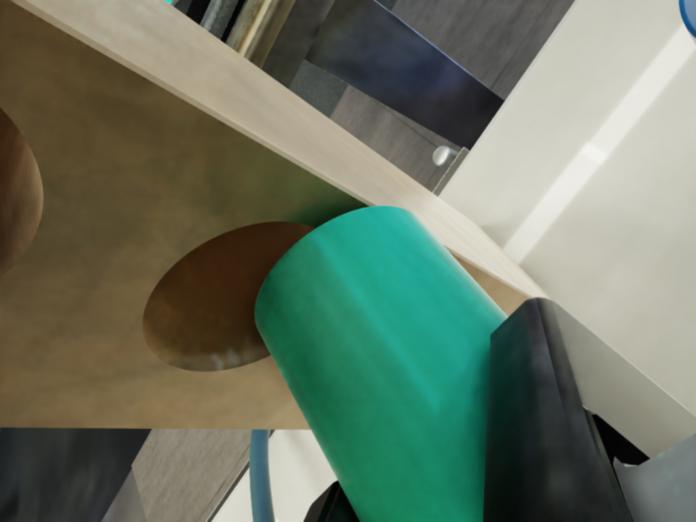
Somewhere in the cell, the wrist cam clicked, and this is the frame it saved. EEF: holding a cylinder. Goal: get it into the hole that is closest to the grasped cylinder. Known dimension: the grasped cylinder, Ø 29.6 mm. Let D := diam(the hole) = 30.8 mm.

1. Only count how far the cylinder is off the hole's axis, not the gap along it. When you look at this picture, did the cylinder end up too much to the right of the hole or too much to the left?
right
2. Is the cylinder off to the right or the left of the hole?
It's off to the right.
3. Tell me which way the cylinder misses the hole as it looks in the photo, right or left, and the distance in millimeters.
Right, 14 millimeters
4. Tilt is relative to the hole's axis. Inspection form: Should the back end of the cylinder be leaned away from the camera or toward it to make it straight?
The back end should be leaned 3° toward the camera.
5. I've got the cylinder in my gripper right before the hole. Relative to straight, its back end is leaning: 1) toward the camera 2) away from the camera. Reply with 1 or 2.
2
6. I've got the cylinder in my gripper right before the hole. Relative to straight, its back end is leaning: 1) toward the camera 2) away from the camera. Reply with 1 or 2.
2
